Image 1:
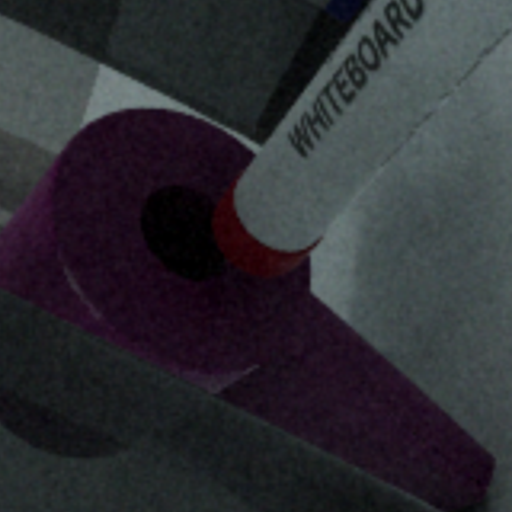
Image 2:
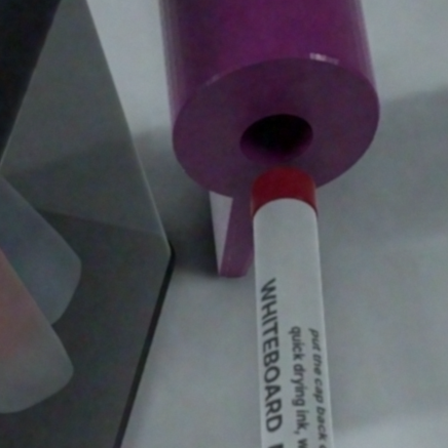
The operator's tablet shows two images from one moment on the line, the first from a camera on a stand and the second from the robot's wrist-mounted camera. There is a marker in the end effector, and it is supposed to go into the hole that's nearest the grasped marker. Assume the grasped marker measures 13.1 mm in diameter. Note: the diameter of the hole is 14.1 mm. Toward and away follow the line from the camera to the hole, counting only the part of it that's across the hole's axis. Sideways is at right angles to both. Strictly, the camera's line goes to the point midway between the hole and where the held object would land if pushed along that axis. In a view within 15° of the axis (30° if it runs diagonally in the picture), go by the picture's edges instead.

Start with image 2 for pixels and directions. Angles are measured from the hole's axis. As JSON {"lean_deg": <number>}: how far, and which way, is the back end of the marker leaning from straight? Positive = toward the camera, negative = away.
{"lean_deg": 10}
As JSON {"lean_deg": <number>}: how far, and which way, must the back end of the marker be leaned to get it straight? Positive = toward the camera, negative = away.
{"lean_deg": -10}
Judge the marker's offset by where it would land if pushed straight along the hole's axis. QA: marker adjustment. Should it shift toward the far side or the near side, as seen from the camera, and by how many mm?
Near side, 7.1 mm
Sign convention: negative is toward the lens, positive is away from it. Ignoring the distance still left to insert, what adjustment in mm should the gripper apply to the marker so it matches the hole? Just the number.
-7.1
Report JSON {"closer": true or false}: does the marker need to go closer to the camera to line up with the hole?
{"closer": true}
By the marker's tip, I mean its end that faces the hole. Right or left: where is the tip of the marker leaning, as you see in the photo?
right
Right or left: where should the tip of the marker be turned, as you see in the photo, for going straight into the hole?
left
